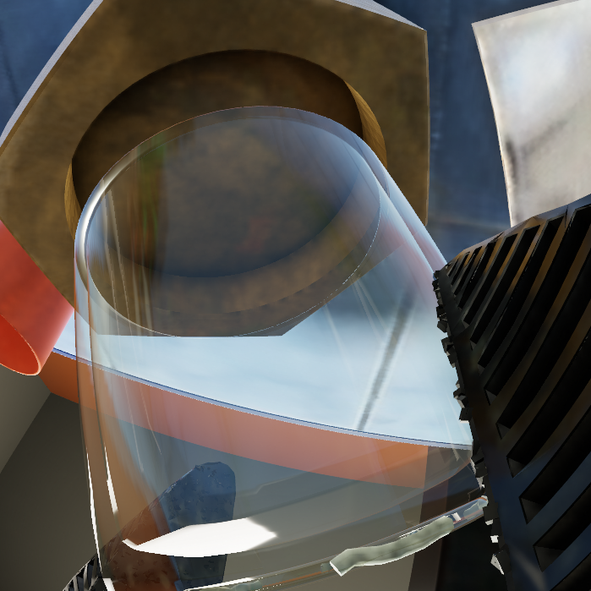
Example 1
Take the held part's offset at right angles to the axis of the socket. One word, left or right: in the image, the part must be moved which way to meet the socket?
right
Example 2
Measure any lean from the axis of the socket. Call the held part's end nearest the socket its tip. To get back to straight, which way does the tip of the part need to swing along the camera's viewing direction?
Away from the camera
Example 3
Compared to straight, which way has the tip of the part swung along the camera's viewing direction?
Toward the camera
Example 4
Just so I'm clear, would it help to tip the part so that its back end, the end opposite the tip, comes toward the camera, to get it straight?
Yes
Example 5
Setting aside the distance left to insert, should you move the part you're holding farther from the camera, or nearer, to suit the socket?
Nearer
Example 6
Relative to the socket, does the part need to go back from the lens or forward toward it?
Forward toward the lens, 5.1 mm.
